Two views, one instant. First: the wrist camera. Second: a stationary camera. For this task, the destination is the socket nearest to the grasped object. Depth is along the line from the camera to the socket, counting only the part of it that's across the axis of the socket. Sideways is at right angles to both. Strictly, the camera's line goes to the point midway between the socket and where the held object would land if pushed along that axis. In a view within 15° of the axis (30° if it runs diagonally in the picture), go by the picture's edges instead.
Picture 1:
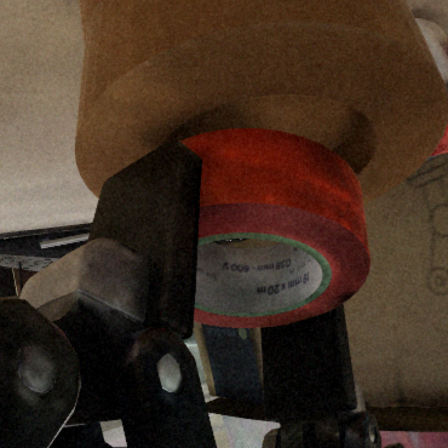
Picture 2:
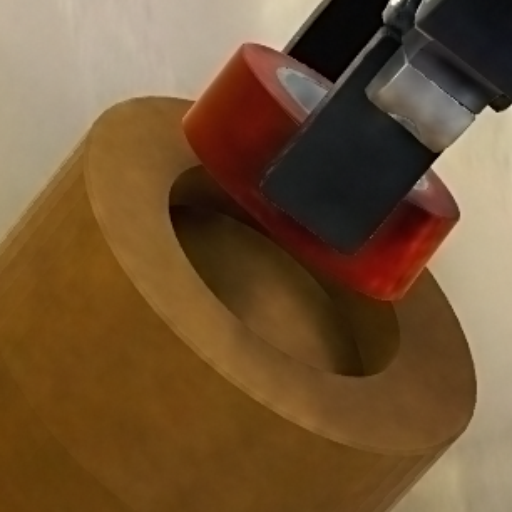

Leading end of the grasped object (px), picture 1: (248, 209)
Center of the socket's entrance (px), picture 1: (268, 163)
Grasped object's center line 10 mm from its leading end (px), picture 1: (249, 244)
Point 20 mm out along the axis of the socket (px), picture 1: (281, 241)
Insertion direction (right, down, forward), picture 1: [-0.12, -0.87, 0.47]
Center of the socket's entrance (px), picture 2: (286, 267)
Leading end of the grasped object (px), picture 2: (290, 208)
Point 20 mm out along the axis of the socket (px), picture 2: (348, 194)
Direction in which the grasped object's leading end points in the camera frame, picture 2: [-0.62, 0.76, 0.20]
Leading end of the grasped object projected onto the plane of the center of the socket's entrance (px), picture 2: (259, 245)
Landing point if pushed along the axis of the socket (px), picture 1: (243, 171)
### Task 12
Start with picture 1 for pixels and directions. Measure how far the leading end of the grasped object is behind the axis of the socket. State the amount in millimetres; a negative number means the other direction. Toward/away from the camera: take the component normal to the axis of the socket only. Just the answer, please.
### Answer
1.9
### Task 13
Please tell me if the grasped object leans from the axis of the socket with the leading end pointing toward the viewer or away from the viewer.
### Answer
Away
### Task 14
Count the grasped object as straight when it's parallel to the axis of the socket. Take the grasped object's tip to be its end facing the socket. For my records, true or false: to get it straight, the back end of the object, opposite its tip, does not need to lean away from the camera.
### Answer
False
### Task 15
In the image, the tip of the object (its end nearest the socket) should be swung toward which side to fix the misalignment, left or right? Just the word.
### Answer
left
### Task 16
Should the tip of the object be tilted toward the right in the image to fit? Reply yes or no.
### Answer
no
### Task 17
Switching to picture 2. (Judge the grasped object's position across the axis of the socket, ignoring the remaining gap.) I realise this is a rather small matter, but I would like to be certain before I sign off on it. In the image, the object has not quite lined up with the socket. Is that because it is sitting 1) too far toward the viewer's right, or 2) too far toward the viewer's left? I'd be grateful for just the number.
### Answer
2
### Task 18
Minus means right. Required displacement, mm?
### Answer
-6.5 mm
